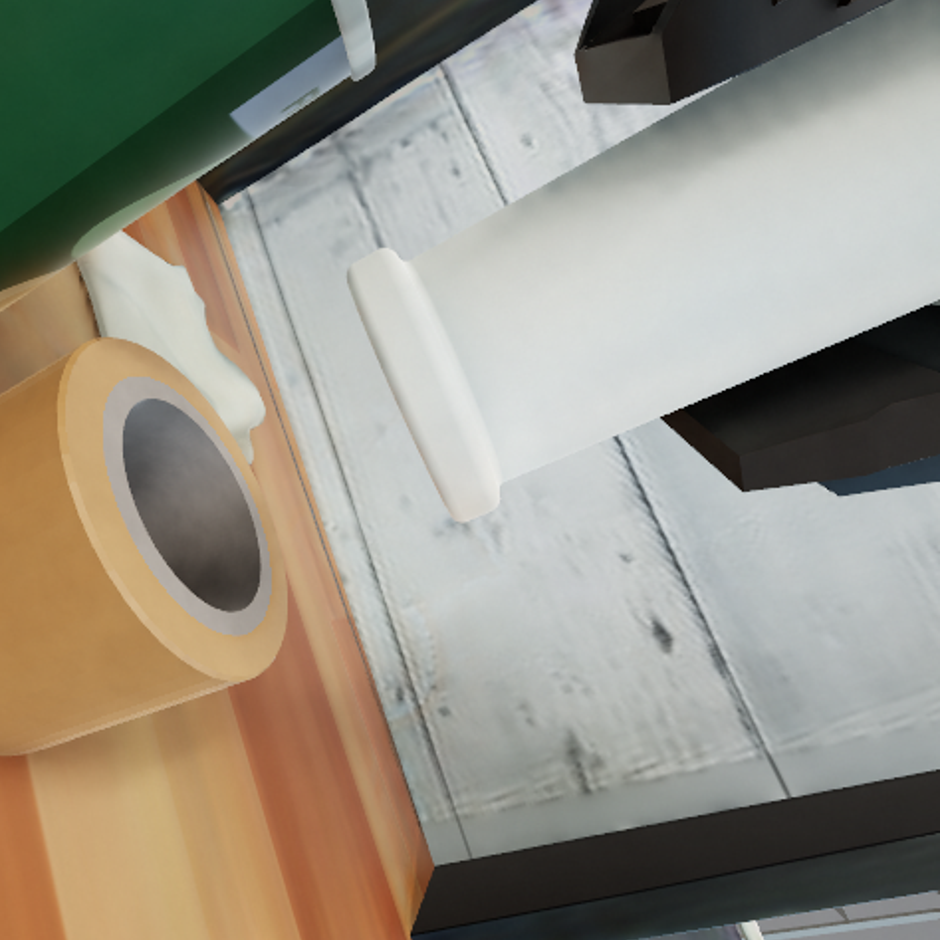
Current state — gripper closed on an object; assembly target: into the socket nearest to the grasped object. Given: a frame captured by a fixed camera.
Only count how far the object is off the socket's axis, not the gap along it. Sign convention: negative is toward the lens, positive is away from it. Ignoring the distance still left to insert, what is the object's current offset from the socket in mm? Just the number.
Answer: -5.4
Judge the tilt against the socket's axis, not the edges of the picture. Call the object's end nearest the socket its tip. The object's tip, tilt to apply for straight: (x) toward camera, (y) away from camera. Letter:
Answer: y
